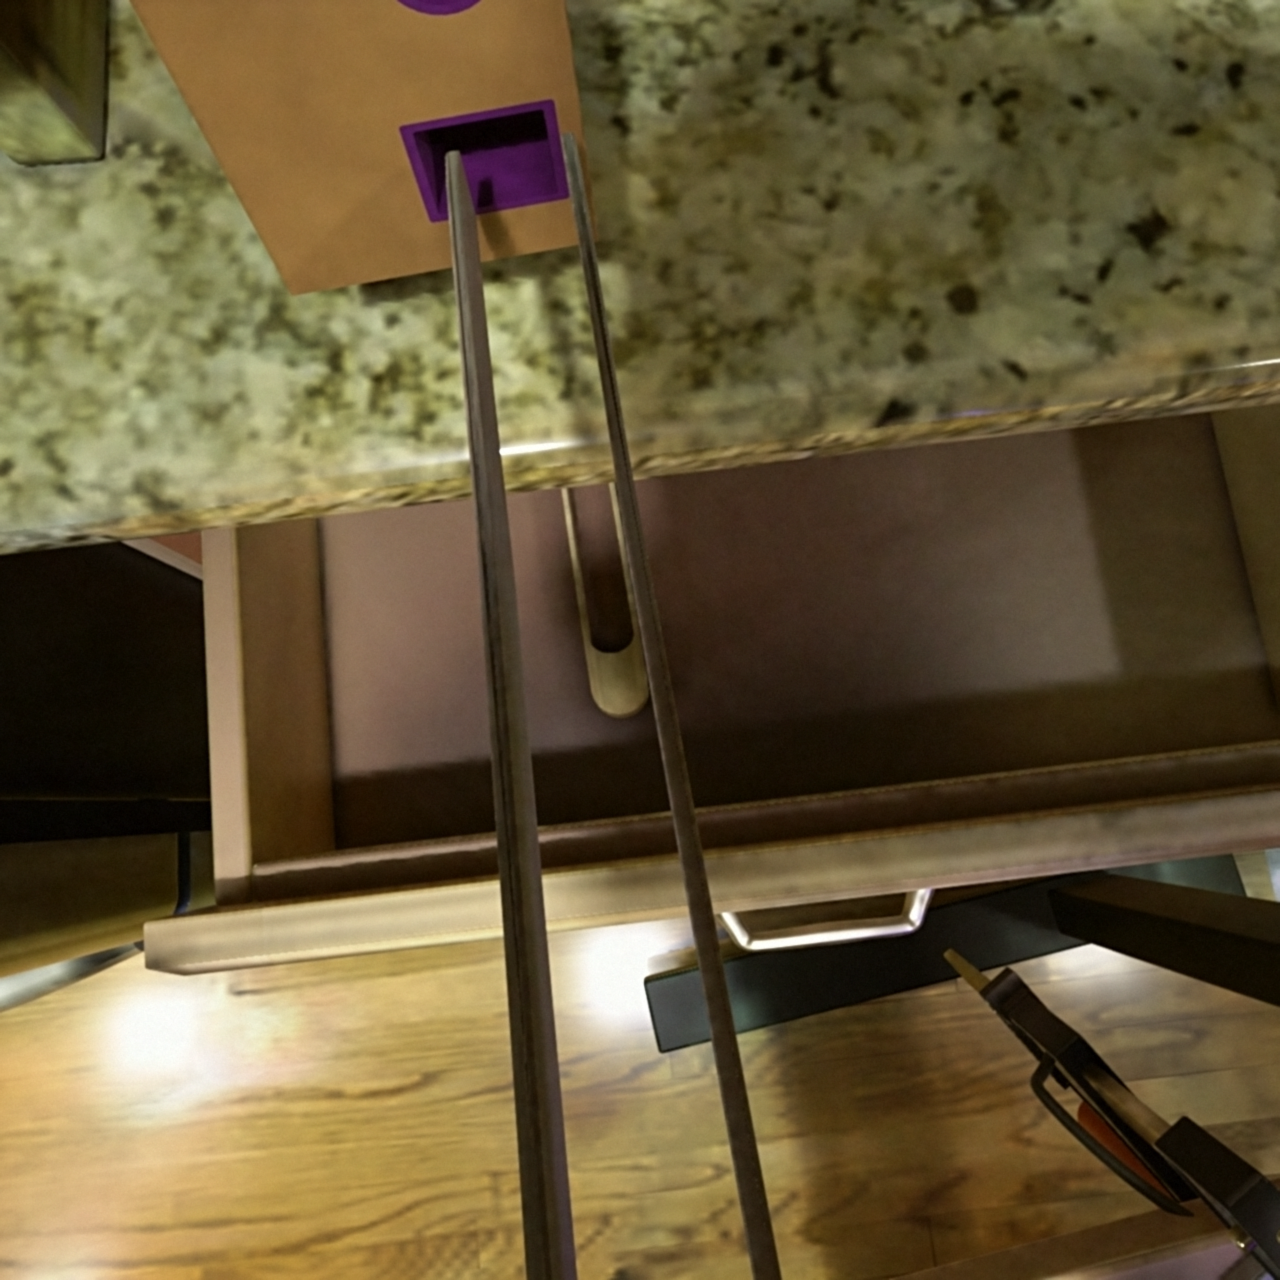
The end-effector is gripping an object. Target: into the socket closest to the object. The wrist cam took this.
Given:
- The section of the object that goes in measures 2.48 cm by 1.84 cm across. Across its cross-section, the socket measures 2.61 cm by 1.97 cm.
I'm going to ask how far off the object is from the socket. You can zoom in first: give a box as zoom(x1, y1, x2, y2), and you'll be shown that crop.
zoom(280, 0, 820, 540)
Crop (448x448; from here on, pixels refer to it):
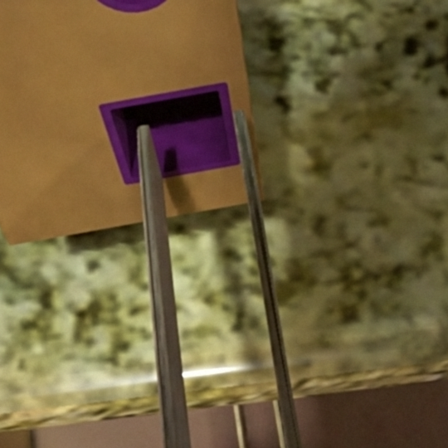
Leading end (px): (196, 147)
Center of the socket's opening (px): (173, 136)
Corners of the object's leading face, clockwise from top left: (136, 123), (243, 106), (252, 169), (153, 185)
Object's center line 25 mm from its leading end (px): (205, 217)
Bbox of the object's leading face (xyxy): [136, 106, 252, 185]
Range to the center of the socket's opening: 21.8 cm
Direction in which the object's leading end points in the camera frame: [-0.14, -0.86, 0.48]
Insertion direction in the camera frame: [-0.16, -0.90, 0.41]
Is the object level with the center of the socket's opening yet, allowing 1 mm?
No
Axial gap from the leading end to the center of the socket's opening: 10.2 mm
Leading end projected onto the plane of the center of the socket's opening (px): (192, 118)
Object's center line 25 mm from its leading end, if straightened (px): (208, 224)
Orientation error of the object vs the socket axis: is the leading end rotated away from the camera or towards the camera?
Away
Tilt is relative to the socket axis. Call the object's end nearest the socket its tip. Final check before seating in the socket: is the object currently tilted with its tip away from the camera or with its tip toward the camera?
It is tilted with its tip 4° away from the camera.
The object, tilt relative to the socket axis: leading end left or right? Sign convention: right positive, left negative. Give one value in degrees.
1
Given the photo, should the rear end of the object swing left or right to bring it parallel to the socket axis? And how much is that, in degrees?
1° right
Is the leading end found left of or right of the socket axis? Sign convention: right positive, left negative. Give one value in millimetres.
5.2
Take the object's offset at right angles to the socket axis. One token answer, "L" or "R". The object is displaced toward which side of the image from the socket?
R
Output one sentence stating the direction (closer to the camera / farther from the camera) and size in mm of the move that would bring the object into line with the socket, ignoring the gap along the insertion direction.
Move it 4.3 mm farther from the camera.
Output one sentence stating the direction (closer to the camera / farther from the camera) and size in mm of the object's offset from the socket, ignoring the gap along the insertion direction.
The object is 4.3 mm closer to the camera.
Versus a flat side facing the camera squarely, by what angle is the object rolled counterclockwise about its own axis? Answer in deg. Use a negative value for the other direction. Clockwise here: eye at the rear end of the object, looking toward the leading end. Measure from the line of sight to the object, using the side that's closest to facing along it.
4
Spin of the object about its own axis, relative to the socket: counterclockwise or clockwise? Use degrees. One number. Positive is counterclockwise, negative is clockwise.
-1
